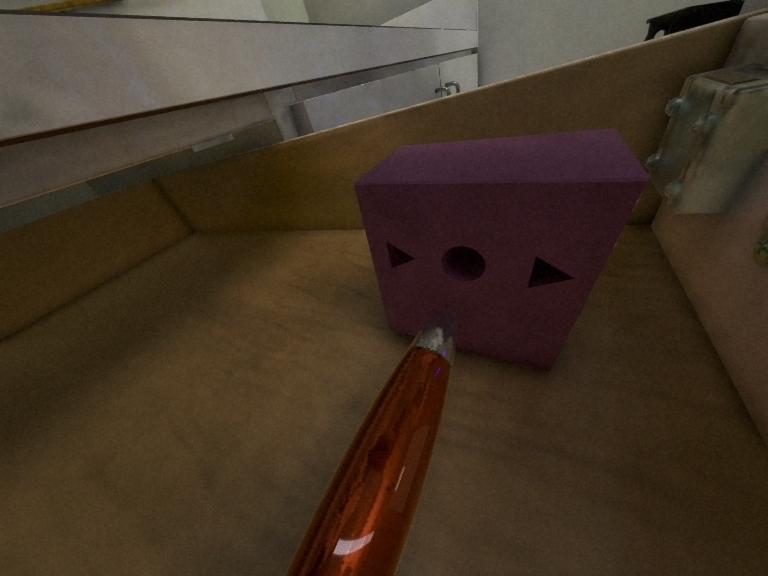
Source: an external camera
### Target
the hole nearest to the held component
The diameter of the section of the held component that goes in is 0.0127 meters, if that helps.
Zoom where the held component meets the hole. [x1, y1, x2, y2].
[260, 130, 660, 530]
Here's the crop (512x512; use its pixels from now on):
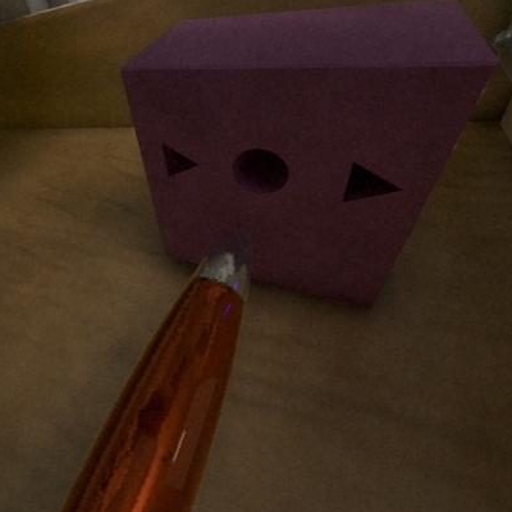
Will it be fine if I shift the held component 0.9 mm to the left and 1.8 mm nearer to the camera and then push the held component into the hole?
No. That move goes the wrong way. Swing the held component's tail end 2° to the right, pivoting on its leading end. Shift the held component 0.9 mm to the left and 1.8 mm further from the camera. Then slide it straight in.
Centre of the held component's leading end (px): (241, 233)
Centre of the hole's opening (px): (259, 172)
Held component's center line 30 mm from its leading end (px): (178, 383)
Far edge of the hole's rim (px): (252, 191)
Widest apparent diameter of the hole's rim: 57 px
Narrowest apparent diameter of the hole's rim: 44 px
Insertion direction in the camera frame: [0.42, -0.65, 0.63]
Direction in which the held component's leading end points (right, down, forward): [0.46, -0.63, 0.63]
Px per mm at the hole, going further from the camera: 3.2
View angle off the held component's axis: 49°
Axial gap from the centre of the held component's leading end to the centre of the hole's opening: 22.4 mm
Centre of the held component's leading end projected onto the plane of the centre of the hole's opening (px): (264, 167)
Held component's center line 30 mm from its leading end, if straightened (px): (185, 388)
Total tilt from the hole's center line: 2°
